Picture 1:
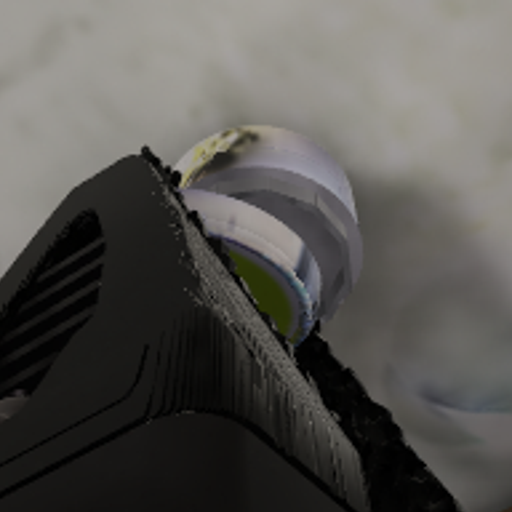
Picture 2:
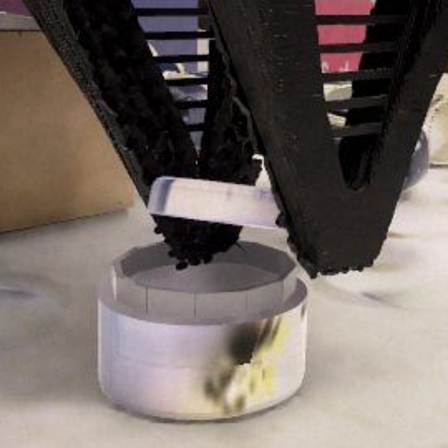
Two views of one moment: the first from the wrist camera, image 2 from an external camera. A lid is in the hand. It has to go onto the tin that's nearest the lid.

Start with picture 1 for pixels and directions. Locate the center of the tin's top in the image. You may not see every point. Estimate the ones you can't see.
(257, 272)
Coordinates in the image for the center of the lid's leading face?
(197, 271)
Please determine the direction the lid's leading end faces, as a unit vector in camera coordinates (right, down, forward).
[0.15, -0.67, 0.72]
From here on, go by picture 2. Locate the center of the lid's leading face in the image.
(260, 227)
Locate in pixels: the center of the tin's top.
(205, 263)
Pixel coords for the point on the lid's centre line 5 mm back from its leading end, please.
(264, 201)
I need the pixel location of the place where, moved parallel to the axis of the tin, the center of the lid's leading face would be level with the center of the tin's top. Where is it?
(259, 273)
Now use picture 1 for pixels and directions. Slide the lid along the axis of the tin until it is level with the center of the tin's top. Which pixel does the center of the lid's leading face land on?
(201, 241)
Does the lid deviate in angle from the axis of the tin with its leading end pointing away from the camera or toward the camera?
Toward
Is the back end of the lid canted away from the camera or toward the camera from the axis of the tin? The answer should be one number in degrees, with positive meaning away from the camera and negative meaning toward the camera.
16
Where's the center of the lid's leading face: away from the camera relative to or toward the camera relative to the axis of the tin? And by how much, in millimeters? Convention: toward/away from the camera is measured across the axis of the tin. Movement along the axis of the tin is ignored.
5.9 mm toward
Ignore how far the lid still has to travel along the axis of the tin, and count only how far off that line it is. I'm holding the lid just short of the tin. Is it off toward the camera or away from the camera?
It's off toward the camera.
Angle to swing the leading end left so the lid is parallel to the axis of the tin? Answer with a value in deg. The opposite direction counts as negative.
6
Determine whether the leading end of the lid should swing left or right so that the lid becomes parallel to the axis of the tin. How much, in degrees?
6° left
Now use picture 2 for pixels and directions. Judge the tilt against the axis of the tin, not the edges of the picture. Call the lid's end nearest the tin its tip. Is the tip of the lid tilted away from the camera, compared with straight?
No
